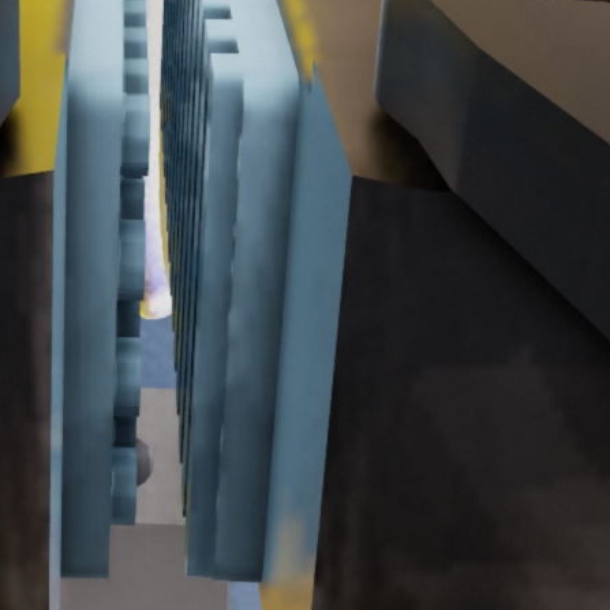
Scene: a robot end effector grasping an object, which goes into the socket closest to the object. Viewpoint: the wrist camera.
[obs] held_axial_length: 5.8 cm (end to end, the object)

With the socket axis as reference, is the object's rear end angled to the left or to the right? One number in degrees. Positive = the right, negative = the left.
+1
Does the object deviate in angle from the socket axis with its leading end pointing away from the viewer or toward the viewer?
Toward
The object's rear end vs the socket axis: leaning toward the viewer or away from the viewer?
Away
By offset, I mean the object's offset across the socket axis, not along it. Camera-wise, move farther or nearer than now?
Farther
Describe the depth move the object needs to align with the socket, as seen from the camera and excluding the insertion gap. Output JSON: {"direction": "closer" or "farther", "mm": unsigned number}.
{"direction": "farther", "mm": 4.1}
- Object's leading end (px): [155, 313]
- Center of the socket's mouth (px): [109, 462]
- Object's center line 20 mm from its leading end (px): [151, 72]
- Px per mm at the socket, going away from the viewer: 8.1
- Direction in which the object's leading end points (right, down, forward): [0.04, 0.90, 0.42]
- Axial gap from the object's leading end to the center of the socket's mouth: 20.3 mm
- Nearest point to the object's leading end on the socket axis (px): [99, 283]
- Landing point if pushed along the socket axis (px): [160, 494]
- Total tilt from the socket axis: 12°
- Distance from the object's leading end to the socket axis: 5.9 mm
